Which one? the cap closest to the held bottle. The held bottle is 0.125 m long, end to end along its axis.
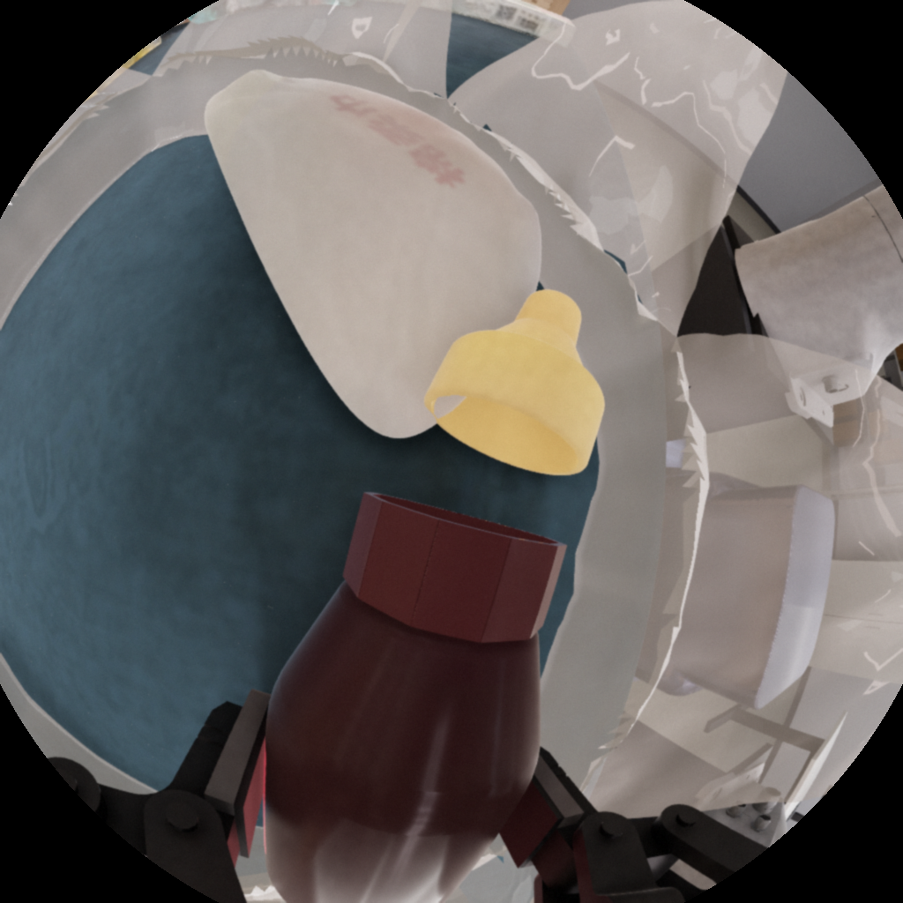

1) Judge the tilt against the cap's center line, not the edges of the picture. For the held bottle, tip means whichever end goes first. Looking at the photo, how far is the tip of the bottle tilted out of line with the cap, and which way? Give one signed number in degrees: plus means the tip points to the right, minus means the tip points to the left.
-9°
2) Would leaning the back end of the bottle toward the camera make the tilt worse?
No
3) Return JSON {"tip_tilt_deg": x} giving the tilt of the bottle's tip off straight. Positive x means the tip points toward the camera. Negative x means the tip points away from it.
{"tip_tilt_deg": 7}
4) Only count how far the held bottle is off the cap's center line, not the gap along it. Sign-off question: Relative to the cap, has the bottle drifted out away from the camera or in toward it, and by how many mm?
In toward the camera, 18.4 mm
